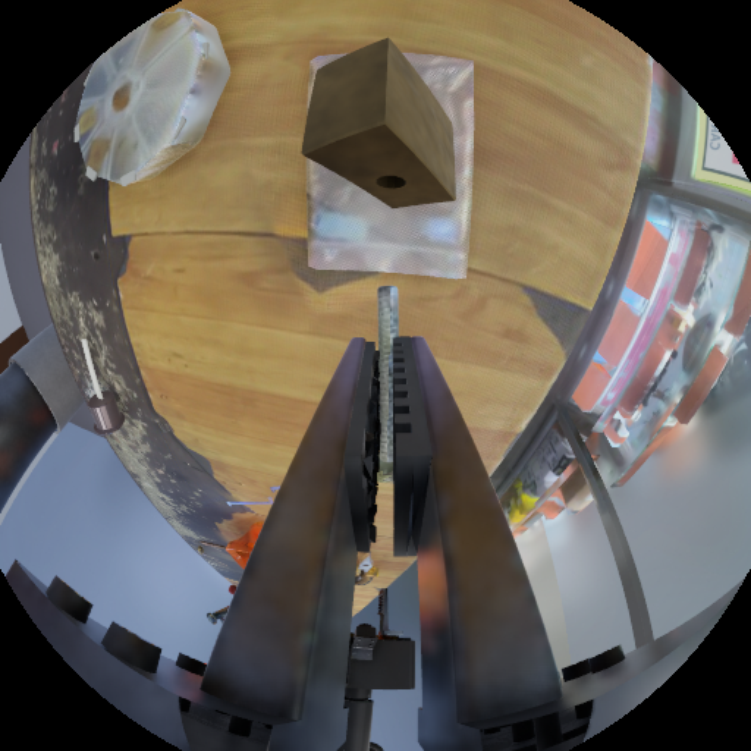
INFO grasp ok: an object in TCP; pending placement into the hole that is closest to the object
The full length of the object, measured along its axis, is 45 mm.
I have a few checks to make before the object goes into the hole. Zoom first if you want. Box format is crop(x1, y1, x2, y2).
crop(150, 60, 520, 430)
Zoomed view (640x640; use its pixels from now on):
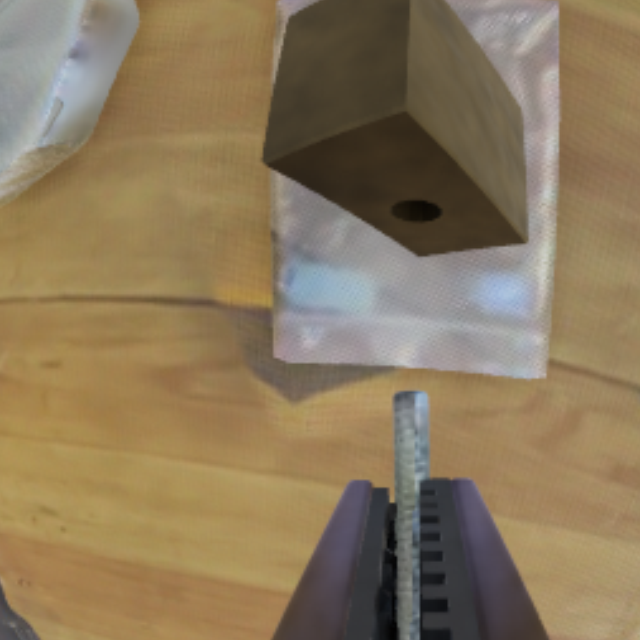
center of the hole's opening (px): (416, 211)
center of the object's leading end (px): (410, 392)
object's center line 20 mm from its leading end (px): (412, 543)
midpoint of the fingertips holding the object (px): (411, 560)
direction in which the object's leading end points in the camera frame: [-0.01, -0.99, -0.16]
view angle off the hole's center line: 63°
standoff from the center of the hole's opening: 26.4 mm
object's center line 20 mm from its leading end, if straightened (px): (403, 542)
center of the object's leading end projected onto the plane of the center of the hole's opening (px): (417, 212)

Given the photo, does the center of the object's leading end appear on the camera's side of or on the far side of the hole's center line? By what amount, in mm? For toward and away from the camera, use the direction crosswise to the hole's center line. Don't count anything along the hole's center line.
0.2 mm to the far side

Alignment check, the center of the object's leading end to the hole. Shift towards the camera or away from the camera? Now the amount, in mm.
0.2 mm towards

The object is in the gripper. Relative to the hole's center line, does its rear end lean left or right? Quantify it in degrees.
3° right

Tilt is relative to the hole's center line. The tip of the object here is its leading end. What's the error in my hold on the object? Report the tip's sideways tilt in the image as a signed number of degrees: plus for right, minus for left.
-3°
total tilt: 4°
